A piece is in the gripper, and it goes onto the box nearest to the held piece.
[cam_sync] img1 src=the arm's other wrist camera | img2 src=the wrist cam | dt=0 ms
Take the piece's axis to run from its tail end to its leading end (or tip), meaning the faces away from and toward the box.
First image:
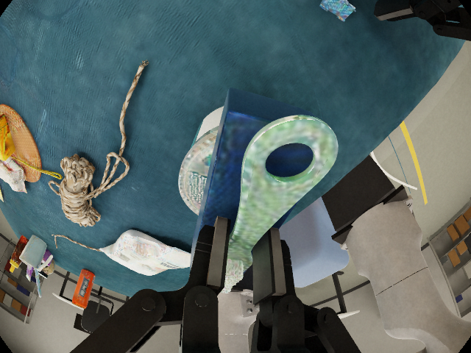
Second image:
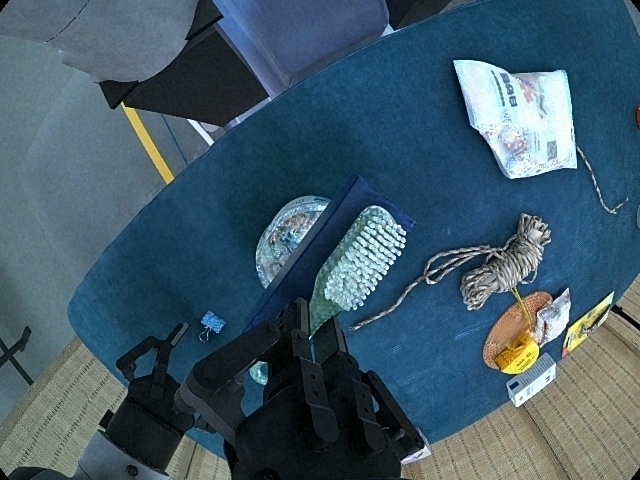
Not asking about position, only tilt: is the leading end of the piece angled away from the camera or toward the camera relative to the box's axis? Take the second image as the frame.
away
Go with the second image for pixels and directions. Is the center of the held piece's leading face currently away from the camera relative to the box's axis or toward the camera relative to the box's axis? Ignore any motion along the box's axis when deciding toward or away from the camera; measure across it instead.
away
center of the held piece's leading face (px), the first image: x=237, y=241
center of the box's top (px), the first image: x=239, y=232
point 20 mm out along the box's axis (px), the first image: x=240, y=259
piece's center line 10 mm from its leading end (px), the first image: x=237, y=257
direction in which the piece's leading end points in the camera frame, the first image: [0.02, -0.71, 0.70]
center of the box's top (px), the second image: x=321, y=287
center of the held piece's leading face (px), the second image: x=318, y=310
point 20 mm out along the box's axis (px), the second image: x=322, y=302
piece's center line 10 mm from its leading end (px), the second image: x=319, y=317
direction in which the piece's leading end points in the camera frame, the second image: [-0.10, -0.25, 0.96]
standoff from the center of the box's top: 14 mm
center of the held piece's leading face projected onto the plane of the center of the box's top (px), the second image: x=317, y=300
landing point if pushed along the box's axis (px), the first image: x=237, y=222
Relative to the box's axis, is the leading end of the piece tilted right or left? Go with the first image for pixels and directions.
right
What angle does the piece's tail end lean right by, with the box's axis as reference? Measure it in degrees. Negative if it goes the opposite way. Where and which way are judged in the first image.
-3
